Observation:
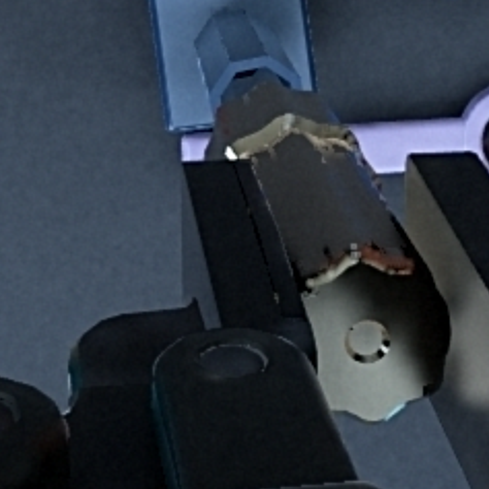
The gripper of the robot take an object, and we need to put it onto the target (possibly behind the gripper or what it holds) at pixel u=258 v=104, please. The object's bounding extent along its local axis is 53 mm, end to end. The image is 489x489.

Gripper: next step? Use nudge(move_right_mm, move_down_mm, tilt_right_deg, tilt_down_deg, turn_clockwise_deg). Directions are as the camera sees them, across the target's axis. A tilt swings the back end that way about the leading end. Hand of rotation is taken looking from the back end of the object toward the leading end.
nudge(0.4, 0.0, -4, -6, 0)

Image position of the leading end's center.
(274, 149)

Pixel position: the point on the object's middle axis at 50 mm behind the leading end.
(359, 327)

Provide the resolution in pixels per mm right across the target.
7.4

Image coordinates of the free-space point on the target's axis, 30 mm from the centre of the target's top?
(277, 150)

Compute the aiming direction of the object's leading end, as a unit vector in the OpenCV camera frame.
[-0.01, -0.15, 0.99]

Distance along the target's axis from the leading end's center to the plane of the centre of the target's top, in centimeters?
Can't tell exactly from nearly end-on: probably 2.30 to 4.80 cm. A look from the side would help.

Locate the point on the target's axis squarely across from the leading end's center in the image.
(277, 149)

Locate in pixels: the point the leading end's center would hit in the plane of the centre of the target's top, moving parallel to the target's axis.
(255, 103)
